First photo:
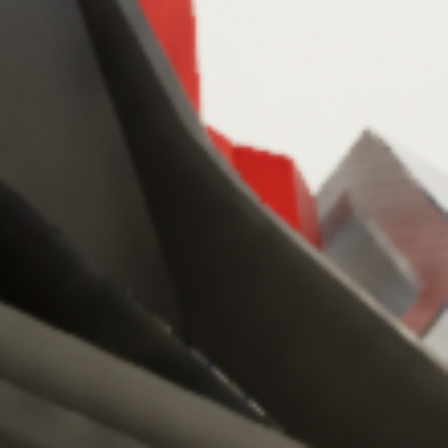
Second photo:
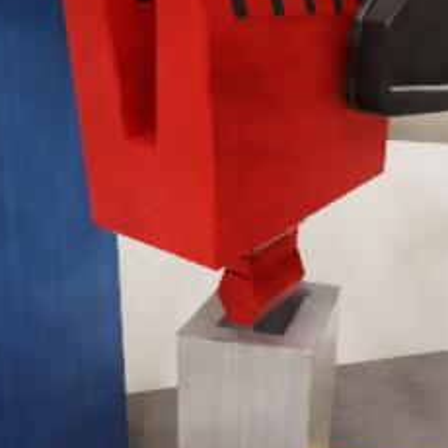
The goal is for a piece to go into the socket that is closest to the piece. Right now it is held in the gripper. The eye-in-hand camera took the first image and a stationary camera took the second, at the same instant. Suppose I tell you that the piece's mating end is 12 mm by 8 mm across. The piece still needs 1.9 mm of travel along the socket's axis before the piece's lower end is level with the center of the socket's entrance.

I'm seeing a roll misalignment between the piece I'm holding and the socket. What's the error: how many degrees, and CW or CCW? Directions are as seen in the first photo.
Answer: 20° CW
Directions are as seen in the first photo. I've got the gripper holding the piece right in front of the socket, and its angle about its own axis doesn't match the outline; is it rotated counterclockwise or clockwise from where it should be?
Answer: It's rotated 20° clockwise from where it should be.
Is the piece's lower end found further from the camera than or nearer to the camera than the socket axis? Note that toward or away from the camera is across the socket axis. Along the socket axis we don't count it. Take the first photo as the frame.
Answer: further
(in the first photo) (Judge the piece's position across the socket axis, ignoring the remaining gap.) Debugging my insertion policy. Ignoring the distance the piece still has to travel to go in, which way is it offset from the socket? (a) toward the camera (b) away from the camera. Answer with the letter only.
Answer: b
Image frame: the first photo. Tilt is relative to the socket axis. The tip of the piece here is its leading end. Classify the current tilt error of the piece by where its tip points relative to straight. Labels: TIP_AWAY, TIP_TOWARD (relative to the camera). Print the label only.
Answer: TIP_TOWARD
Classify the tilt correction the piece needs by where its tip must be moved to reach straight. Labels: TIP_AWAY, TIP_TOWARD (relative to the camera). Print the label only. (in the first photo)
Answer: TIP_AWAY
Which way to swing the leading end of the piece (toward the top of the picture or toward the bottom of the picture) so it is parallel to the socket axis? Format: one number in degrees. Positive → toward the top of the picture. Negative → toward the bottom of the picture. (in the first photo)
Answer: 2
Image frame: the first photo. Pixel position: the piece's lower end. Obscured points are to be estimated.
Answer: (305, 265)
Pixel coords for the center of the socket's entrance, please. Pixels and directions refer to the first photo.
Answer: (339, 294)
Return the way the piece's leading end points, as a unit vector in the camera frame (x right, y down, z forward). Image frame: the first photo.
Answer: [0.75, 0.52, 0.41]
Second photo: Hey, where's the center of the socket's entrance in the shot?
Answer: (267, 306)
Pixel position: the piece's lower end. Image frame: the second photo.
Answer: (263, 305)
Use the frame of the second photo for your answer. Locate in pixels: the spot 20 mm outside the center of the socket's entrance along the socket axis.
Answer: (272, 194)
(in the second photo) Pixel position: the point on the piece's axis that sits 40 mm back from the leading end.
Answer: (261, 54)
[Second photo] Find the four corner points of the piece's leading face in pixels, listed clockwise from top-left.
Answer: (223, 318), (273, 284), (299, 293), (251, 330)
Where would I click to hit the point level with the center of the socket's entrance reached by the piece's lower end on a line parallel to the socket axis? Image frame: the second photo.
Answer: (262, 316)
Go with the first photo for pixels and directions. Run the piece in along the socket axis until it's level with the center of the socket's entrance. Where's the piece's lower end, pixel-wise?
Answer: (322, 276)
